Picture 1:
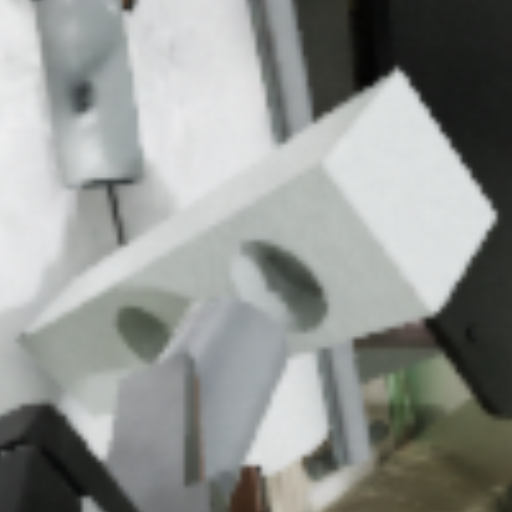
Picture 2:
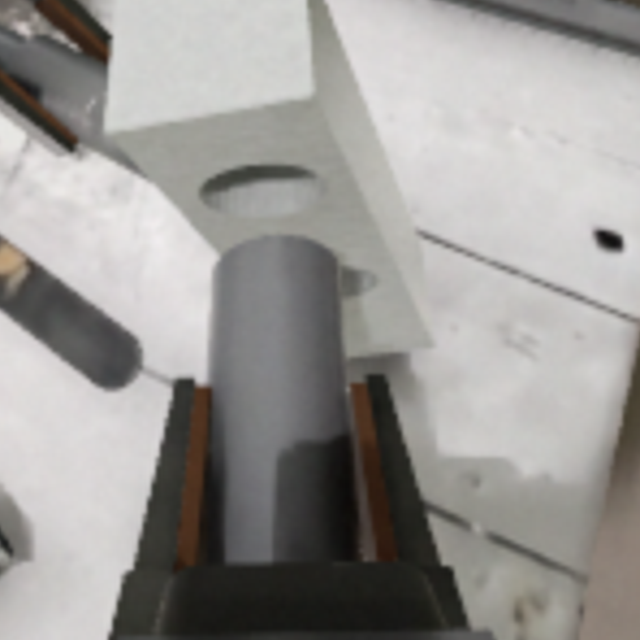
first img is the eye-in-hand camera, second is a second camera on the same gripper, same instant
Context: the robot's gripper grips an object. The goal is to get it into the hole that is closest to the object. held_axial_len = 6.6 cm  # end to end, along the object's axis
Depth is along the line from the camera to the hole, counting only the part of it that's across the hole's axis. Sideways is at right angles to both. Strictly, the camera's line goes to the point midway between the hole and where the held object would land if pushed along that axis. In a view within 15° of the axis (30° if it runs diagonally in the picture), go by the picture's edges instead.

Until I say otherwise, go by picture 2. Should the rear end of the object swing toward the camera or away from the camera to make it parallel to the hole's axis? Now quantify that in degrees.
Away, 15°
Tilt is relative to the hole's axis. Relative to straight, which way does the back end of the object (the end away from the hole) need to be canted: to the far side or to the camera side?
Far side
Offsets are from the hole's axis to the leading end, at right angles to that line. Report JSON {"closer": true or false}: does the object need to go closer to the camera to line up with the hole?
{"closer": true}
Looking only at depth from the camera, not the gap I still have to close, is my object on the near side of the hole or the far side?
It's on the far side.
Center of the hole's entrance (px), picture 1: [277, 288]
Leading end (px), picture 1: [236, 341]
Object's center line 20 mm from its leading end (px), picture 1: [210, 395]
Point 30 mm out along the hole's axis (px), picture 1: [216, 368]
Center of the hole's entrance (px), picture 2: [263, 192]
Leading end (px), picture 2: [276, 273]
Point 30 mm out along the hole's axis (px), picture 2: [267, 325]
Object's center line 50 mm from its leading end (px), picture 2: [283, 514]
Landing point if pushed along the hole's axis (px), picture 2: [273, 198]
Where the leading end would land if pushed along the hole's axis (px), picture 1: [270, 295]
